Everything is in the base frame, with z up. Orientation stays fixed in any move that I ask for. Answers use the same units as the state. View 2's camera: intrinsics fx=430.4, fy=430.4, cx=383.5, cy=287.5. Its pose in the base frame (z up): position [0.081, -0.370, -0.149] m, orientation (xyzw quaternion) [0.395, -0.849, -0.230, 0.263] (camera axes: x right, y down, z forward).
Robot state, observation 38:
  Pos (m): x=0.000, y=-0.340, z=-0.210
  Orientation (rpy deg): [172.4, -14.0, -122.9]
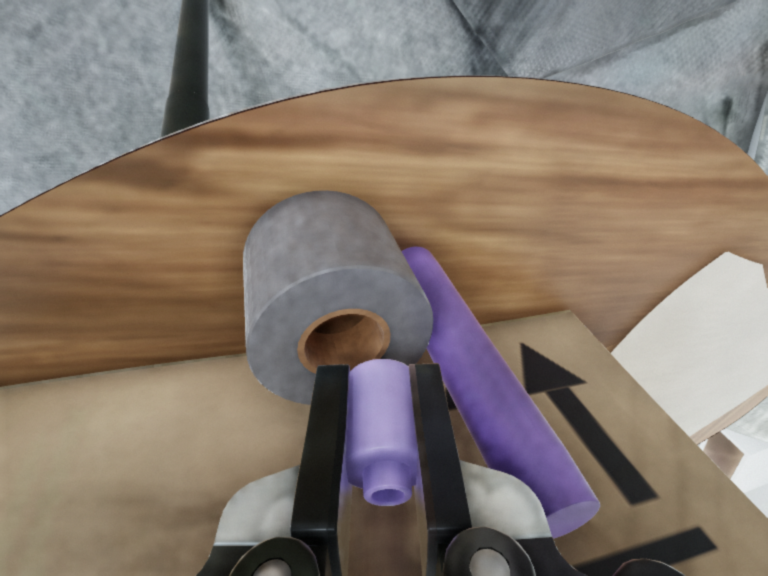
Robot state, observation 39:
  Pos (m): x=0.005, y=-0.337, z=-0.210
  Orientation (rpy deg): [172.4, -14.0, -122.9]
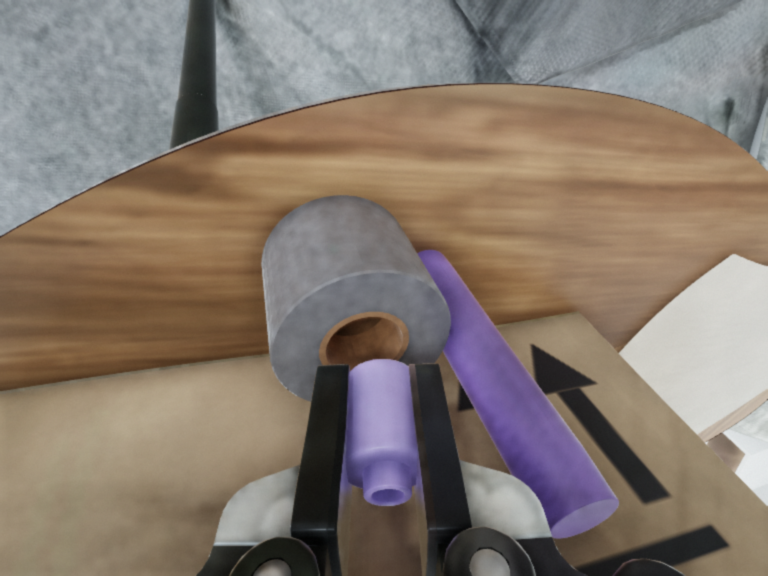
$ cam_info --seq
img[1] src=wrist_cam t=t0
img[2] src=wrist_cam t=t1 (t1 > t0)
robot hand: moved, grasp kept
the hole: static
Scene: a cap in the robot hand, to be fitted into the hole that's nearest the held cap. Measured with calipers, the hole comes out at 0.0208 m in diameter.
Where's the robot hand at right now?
x=0.005, y=-0.337, z=-0.210

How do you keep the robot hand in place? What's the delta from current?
x=0.000, y=0.000, z=0.000
